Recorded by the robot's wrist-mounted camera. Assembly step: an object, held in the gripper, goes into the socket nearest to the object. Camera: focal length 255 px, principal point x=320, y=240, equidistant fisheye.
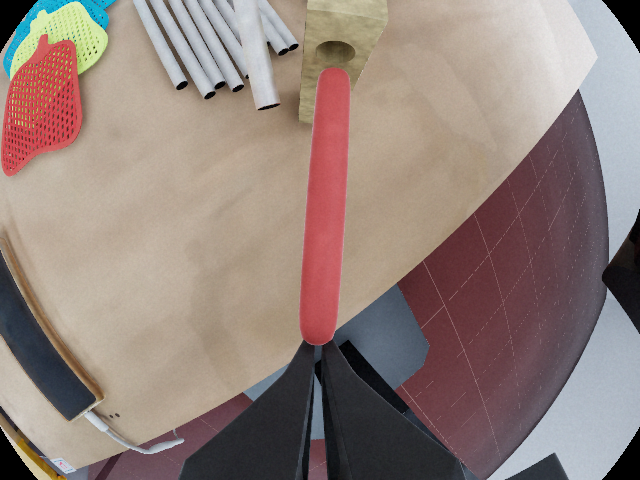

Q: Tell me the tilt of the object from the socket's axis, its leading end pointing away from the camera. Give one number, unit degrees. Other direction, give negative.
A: 4
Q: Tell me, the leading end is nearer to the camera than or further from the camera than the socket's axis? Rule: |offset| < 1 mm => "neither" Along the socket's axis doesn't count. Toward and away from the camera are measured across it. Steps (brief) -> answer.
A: Leading end at x=334, y=75, socket at x=335, y=52
Gap along the axis ≈ 7.7 mm
Pushed straight in, it lands at x=335, y=60
Its miss has a component of 7.6 px further from the camera
Scale that way ≈ 1.39 px/mm
Offset = 7.6 / 1.39 = 5.5 mm
Answer: further
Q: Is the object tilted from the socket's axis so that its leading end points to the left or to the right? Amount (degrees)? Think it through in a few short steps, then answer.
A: Leading end at x=334, y=75
50 mm back along its center line: x=326, y=196
If it were straight, that would be at x=328, y=197
The difference has a component of 2.0 px to the left
At about 2.86 px/mm, that's 2.0 / 2.86 = 0.7 mm
Its rear end leans asin(0.7 / 50) = 1° that way, so its leading end points to the right
Answer: 1 degree right
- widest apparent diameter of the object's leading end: 30 px
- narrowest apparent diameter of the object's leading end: 17 px
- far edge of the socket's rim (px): x=334, y=63
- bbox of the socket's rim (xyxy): [314, 40, 355, 63]
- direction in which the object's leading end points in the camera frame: [0.07, -1.00, -0.01]
